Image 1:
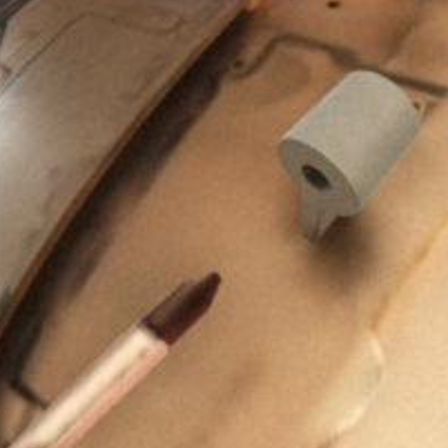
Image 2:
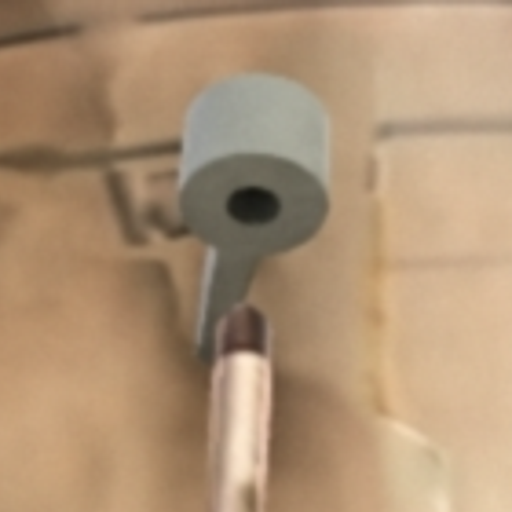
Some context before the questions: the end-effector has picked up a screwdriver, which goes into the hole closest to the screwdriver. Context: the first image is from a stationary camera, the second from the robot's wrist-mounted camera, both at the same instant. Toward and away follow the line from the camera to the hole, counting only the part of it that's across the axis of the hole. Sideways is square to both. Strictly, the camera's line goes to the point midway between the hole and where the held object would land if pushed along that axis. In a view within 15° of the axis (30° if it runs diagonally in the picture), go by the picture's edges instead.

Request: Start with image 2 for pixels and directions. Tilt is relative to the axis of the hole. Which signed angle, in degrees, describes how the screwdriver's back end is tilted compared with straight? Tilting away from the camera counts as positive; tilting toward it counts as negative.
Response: -10°

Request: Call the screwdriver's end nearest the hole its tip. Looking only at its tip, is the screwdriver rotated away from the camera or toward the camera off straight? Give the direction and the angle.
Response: Away from the camera, 10°

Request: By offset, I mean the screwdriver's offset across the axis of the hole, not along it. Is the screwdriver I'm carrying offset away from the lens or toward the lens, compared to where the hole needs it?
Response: It's offset toward the lens.

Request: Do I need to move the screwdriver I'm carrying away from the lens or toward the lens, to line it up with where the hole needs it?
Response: I need to move it away from the lens.
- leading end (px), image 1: (217, 275)
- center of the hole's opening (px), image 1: (316, 179)
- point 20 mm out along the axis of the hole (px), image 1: (239, 264)
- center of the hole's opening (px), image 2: (253, 206)
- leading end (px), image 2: (245, 308)
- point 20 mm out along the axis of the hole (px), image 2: (248, 302)
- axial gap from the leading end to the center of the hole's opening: 23.9 mm
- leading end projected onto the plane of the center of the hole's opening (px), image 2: (251, 191)
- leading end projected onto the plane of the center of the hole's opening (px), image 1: (314, 170)

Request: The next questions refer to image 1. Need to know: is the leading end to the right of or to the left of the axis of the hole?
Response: left

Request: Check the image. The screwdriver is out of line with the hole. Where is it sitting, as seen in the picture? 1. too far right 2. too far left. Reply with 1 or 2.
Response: 2

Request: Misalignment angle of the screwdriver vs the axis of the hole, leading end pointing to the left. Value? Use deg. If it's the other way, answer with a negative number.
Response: -4

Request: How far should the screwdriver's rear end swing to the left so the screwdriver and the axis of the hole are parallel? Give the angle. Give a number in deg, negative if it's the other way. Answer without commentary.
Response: -4
